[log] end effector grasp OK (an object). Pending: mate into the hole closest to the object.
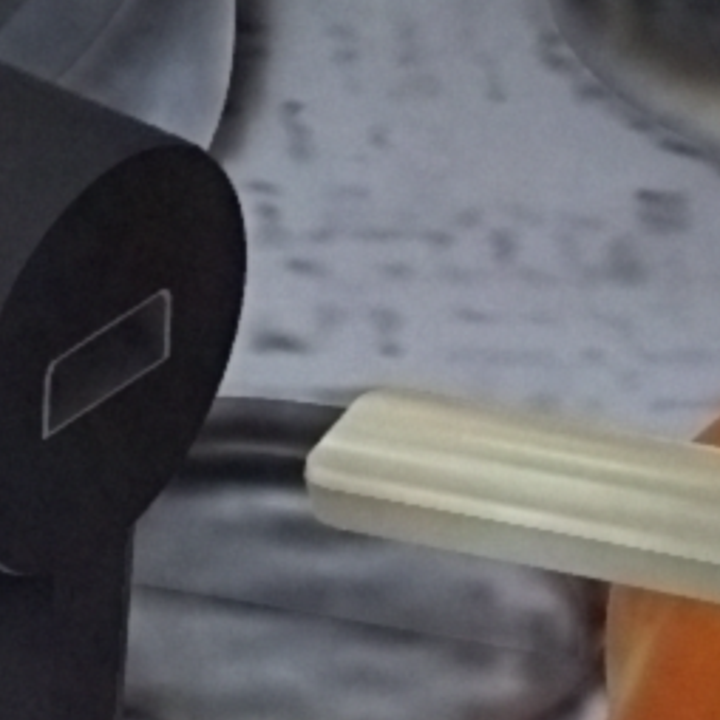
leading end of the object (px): (339,449)
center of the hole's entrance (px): (107,361)
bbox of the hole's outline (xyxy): [47, 289, 166, 434]
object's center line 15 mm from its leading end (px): (604,500)
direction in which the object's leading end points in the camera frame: [-0.82, -0.18, 0.54]
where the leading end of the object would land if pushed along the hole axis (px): (146,362)
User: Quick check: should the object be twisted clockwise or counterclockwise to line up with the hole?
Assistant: clockwise
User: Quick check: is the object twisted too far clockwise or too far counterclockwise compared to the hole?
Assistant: counterclockwise
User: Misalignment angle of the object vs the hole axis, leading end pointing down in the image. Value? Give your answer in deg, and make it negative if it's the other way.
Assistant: 11
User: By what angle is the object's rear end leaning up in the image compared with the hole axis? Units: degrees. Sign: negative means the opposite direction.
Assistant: 11
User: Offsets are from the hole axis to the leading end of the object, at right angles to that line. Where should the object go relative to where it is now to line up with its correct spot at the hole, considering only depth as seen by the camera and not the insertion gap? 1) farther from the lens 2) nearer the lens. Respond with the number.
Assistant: 2
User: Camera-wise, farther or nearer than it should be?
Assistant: Farther
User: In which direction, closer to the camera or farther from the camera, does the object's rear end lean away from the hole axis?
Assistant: closer
